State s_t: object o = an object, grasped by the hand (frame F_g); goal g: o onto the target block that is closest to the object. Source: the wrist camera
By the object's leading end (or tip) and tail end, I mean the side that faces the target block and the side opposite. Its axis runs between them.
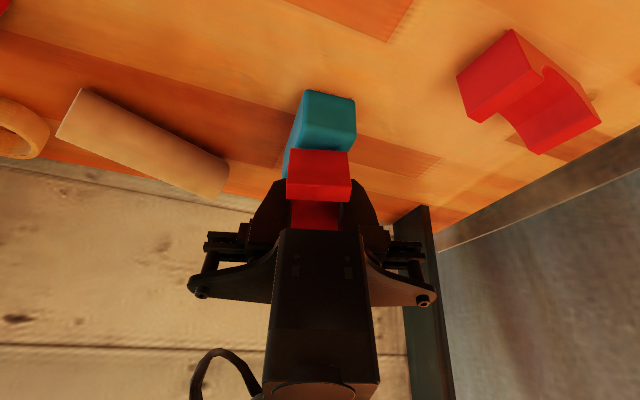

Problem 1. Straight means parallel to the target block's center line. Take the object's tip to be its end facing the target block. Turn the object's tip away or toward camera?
toward
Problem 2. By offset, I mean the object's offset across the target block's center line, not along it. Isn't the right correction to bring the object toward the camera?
Yes
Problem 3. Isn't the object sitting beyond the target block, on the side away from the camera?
Yes
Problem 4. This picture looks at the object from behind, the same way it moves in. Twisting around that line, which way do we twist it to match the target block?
Clockwise.
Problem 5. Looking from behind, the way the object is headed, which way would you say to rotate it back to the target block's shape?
Clockwise.
